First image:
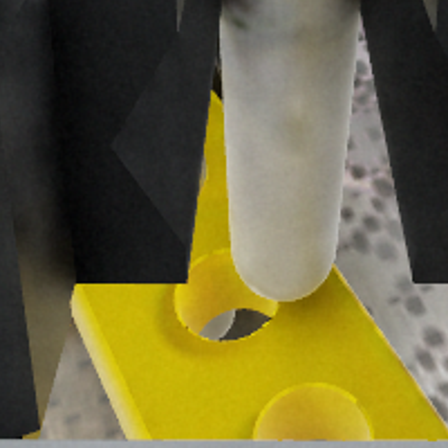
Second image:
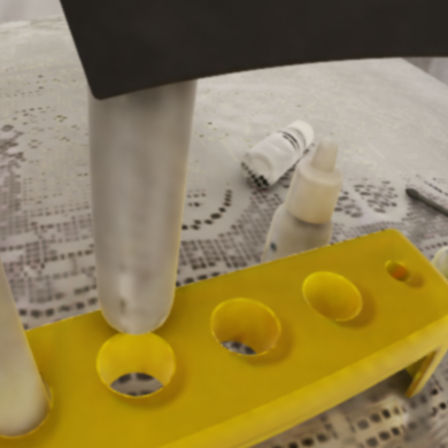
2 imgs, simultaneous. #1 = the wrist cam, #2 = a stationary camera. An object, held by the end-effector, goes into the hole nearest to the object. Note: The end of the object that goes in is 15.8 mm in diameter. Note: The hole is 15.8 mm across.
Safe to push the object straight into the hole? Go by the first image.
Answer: No. Swing the object's rear end 5° left, pivoting on its bottom. Move the object 9.1 mm left. Then guide it straight in.
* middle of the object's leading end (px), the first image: (282, 269)
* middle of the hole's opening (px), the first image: (227, 293)
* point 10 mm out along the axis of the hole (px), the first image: (219, 257)
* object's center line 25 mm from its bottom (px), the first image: (285, 164)
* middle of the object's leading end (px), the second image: (135, 316)
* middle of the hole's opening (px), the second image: (136, 362)
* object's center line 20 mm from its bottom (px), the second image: (136, 241)
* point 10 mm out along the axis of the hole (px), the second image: (135, 334)
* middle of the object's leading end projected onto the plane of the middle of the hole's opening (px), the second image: (135, 327)
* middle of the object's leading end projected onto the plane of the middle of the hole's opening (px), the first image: (285, 284)
